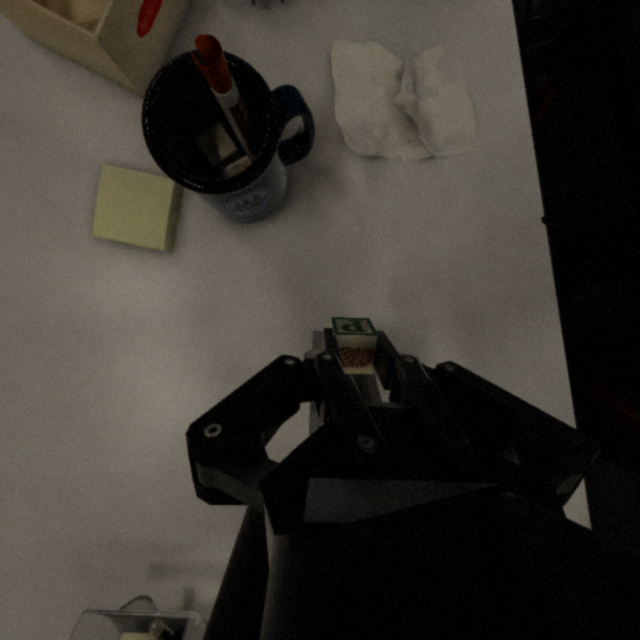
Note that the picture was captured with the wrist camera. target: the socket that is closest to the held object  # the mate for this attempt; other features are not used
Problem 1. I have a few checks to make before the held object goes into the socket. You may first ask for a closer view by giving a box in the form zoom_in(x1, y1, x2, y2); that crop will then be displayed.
zoom_in(270, 290, 410, 430)
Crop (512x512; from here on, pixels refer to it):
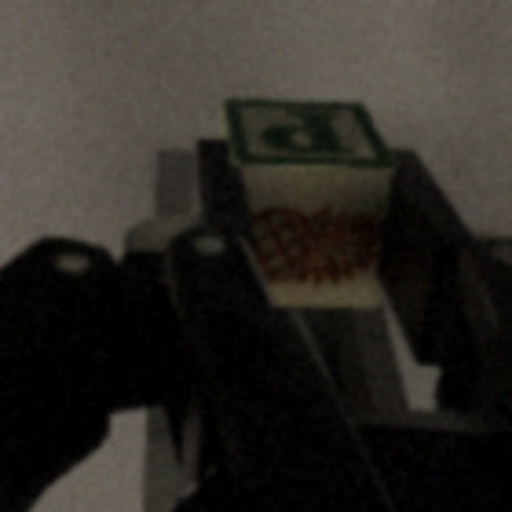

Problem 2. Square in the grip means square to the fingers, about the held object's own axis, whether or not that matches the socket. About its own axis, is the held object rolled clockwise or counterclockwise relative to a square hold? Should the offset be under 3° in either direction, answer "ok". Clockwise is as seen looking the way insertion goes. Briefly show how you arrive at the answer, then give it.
Across its leading end, its midline runs from (215, 263) to (362, 267)
Square in the fingers, that would run from (215, 263) to (362, 267)
So it's rolled about 0°
Final answer: ok

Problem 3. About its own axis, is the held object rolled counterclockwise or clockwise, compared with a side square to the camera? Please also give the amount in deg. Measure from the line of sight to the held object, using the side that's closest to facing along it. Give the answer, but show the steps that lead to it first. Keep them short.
Across its leading end, its midline runs from (215, 263) to (362, 267)
Square to the camera, that would run from (215, 255) to (364, 275)
So it's rolled about 11° counterclockwise
Final answer: counterclockwise, 11°

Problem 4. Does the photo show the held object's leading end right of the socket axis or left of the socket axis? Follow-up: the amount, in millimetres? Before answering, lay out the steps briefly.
Leading end at (289, 265), socket at (280, 345)
Gap along the axis ≈ 20.9 mm
Pushed straight in, it lands at (278, 342)
Its miss has a component of 2.4 px left
Scale that way ≈ 4.83 px/mm
Offset = 2.4 / 4.83 = 0.5 mm
Final answer: left, 0.5 mm

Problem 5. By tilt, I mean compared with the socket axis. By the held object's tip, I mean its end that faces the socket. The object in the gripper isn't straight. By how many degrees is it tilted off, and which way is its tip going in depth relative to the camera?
8°, tip toward the camera
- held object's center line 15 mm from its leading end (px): (296, 198)
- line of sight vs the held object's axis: 58°
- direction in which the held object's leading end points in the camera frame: [-0.05, 0.92, 0.39]
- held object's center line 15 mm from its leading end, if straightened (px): (297, 204)
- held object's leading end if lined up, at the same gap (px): (291, 268)
